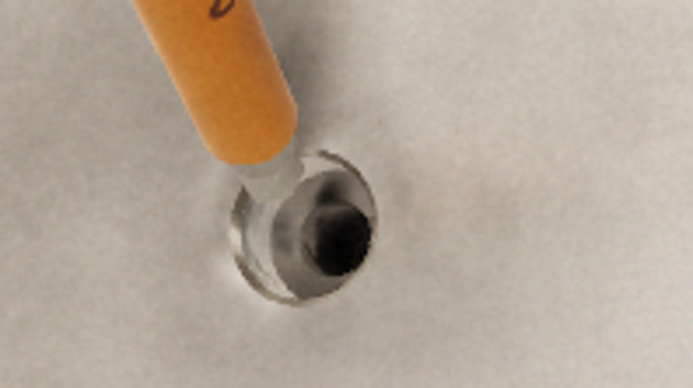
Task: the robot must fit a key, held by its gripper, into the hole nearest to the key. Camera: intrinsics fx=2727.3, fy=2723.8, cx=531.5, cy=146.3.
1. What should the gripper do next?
Swing the key's tail end 18° toward the bottom of the picture and 7° away from the viewer, pivoting on its leading end. Move the key 2.9 mm toward the bottom of the picture and 2.3 mm toward the viewer. Then push it straight in.
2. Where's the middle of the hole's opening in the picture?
(303, 227)
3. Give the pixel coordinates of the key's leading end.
(274, 179)
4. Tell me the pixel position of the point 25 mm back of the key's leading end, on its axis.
(213, 43)
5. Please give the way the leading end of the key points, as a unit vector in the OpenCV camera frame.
[0.09, 0.41, 0.91]
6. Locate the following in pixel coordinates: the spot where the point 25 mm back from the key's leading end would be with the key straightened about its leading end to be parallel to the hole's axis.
(132, 124)
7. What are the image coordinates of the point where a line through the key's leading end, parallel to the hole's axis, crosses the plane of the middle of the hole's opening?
(291, 185)
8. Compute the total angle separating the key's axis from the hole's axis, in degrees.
19°
